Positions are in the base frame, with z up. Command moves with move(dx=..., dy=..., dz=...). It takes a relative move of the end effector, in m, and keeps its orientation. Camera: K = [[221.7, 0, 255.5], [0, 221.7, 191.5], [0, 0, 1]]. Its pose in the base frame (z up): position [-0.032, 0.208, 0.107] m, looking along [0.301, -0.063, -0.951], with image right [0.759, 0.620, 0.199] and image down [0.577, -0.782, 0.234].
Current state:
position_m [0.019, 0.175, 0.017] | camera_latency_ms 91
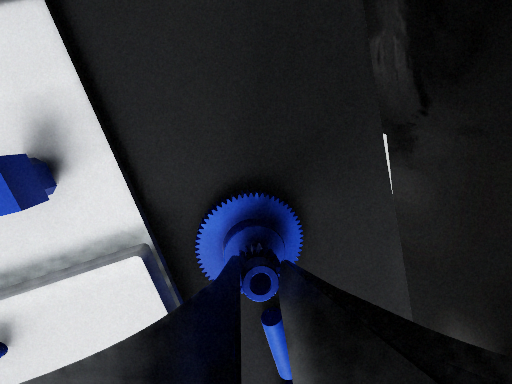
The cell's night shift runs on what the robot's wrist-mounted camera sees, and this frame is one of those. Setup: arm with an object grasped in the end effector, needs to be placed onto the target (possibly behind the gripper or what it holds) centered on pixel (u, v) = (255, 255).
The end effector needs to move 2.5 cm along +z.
move(dx=0.000, dy=0.000, dz=0.025)
